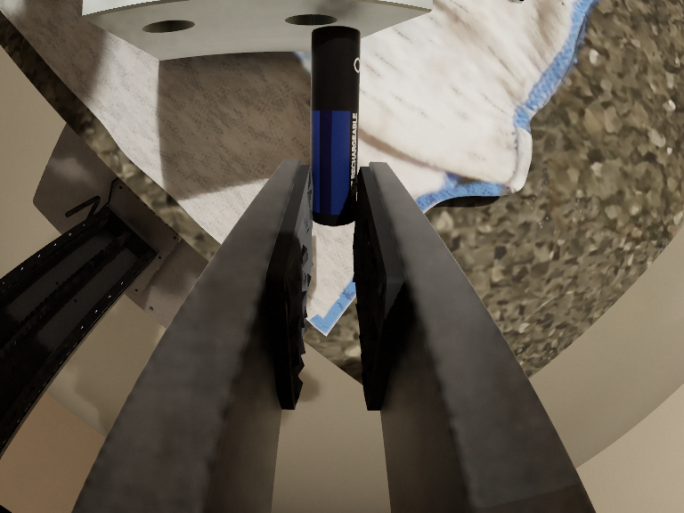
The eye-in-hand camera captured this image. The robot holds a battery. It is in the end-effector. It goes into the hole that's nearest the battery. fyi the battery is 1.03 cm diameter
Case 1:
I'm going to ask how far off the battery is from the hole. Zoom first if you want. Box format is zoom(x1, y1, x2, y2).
zoom(170, 0, 430, 260)
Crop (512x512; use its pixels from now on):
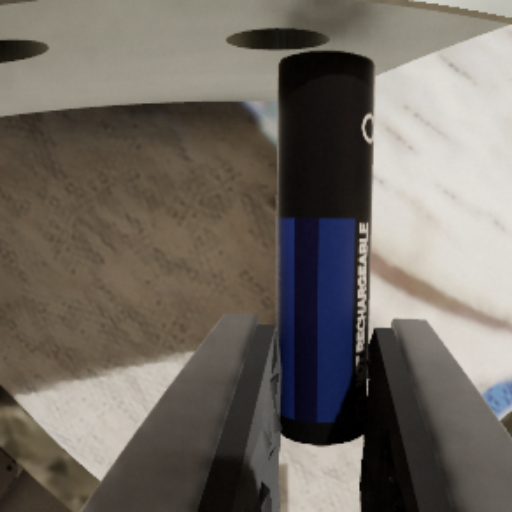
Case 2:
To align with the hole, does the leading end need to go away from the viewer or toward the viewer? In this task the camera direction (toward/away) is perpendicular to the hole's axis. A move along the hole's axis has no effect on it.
away
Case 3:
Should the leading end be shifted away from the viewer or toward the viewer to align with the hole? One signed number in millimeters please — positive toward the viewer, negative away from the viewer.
-3.0
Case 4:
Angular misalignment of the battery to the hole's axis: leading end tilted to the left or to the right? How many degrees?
0°
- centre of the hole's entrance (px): (277, 39)
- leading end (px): (327, 57)
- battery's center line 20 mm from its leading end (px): (324, 234)
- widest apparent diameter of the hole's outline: 103 px
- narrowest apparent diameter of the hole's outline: 22 px
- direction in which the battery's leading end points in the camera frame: [0.02, -0.91, -0.42]
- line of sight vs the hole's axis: 77°
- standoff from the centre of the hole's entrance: 2.7 mm
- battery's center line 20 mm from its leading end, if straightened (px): (324, 234)
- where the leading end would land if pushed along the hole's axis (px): (327, 34)
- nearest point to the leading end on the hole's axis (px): (277, 62)
